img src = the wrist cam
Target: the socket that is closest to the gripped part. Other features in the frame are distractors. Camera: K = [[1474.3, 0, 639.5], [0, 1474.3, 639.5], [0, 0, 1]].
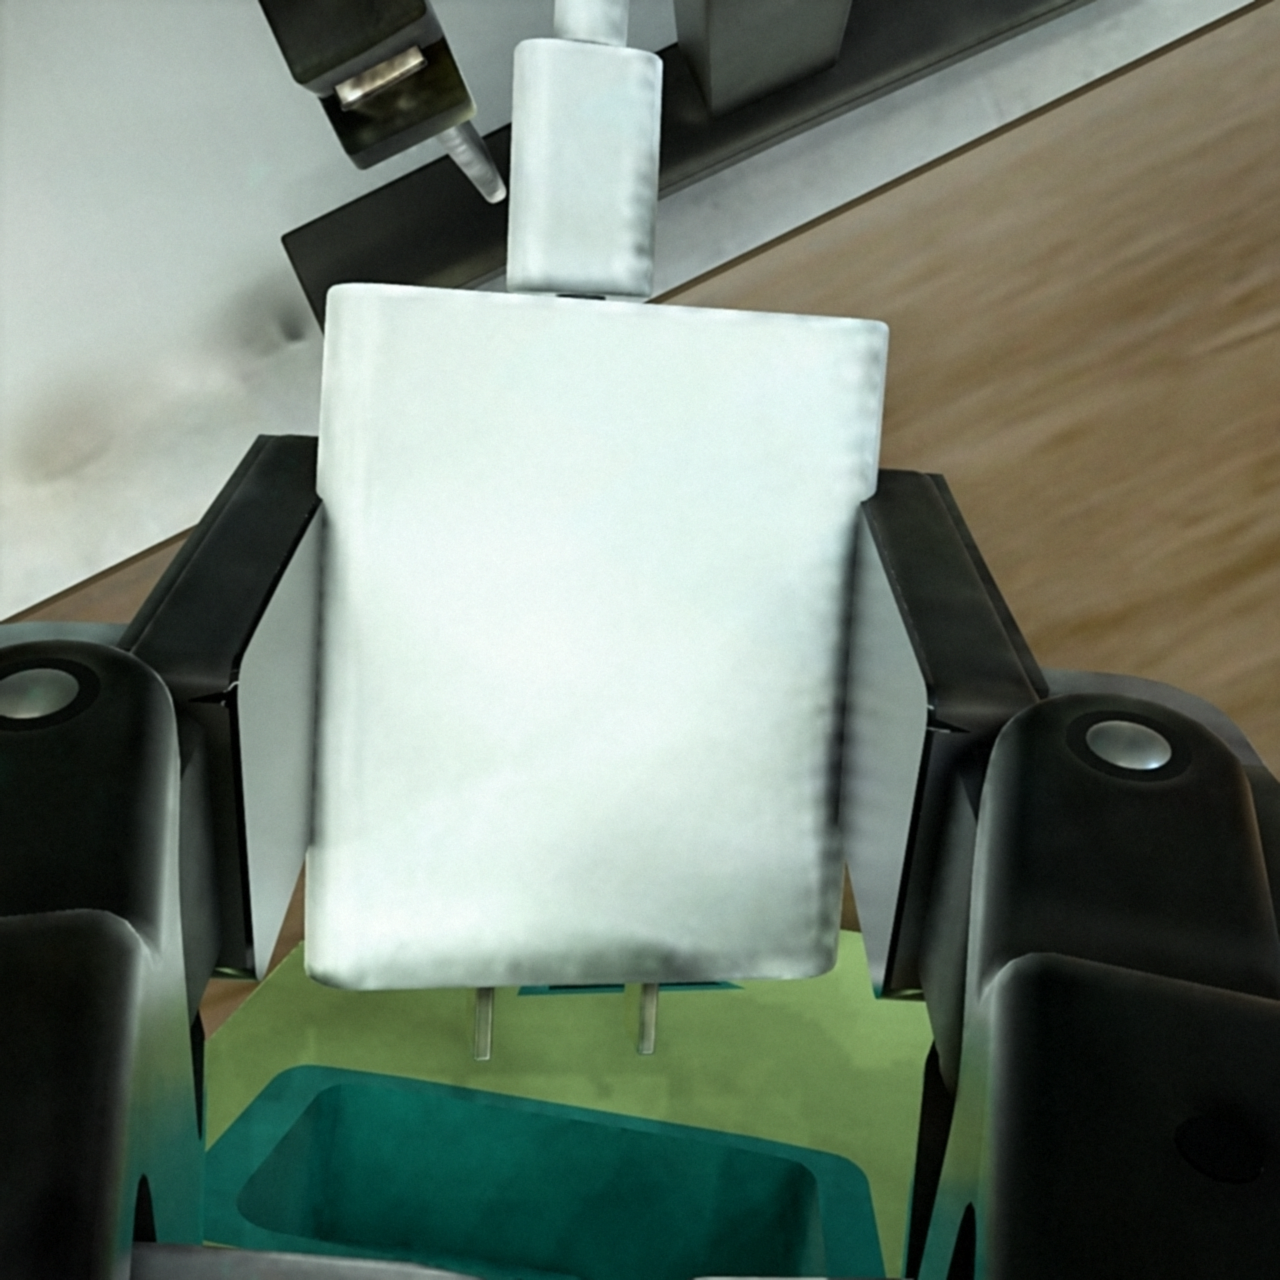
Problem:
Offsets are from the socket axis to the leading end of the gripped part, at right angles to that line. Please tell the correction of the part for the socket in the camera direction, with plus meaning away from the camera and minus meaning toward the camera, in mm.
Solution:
-2.6 mm
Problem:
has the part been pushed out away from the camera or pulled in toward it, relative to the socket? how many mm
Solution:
pushed out away from the camera, 2.6 mm
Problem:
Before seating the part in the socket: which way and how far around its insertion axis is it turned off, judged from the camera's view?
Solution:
counterclockwise 17°
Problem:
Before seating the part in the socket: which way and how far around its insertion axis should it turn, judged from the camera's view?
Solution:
clockwise 17°
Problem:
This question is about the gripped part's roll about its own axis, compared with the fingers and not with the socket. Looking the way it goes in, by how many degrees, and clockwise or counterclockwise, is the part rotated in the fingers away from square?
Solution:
It's rotated 12° counterclockwise away from square.
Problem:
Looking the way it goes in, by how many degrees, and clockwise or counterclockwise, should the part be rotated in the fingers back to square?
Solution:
It should be rotated 12° clockwise back to square.
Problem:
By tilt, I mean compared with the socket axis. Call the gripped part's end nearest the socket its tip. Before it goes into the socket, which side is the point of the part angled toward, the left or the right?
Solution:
It's angled toward the right.
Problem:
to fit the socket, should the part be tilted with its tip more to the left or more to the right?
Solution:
left
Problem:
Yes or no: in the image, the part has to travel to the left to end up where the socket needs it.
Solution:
No
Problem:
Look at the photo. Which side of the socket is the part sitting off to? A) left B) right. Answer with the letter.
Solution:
A
